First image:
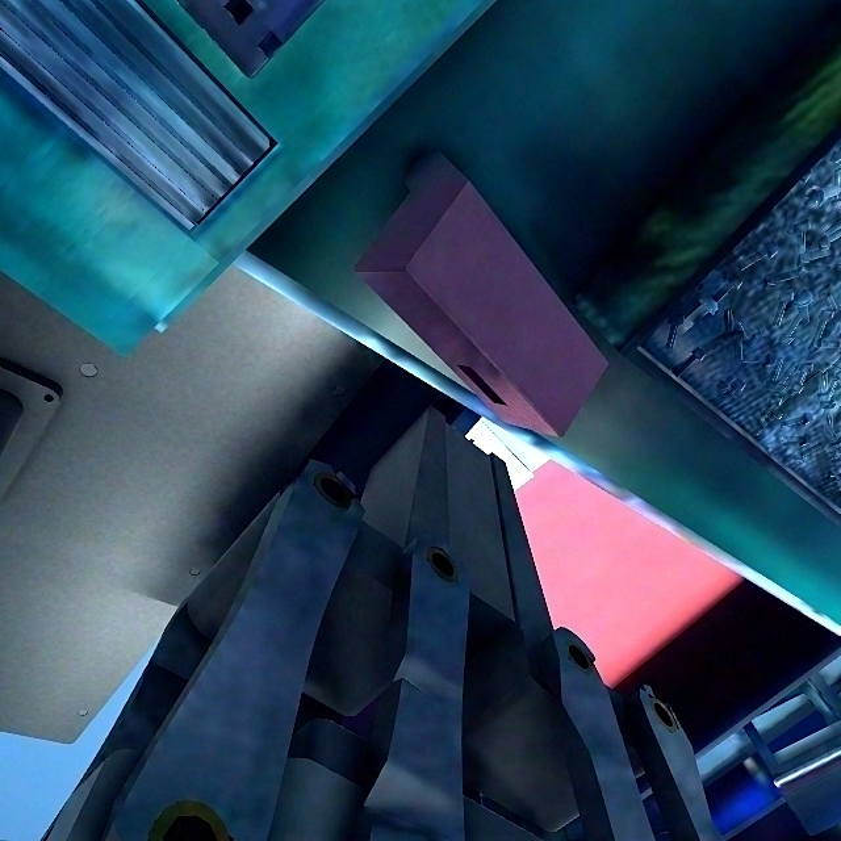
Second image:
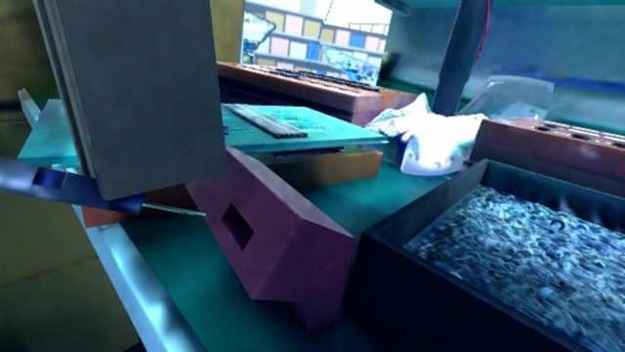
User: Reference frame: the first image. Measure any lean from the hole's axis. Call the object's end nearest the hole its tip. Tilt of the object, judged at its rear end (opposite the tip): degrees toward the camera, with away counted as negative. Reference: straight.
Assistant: -4°

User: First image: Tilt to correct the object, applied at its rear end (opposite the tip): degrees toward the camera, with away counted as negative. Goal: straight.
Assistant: 4°

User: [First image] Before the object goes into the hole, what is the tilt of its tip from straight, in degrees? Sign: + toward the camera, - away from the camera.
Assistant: +4°
